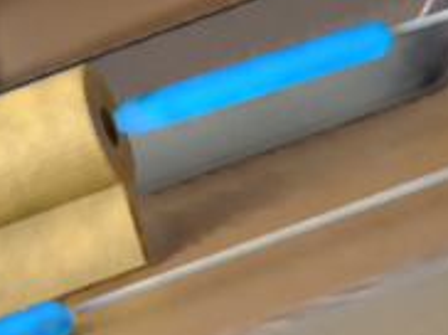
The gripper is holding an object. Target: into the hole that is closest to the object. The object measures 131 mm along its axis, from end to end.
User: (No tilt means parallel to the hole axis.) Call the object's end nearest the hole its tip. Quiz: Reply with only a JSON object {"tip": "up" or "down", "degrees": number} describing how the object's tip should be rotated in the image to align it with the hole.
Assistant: {"tip": "down", "degrees": 2}
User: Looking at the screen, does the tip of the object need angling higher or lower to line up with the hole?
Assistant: Lower
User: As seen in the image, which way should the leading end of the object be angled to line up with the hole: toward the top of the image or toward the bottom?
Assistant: bottom
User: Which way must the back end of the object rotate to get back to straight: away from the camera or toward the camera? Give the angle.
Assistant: Toward the camera, 7°
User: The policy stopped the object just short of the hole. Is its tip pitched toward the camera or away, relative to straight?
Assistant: Its tip is pitched toward the camera.
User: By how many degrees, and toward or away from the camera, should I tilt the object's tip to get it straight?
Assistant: 7 degrees, away from the camera.
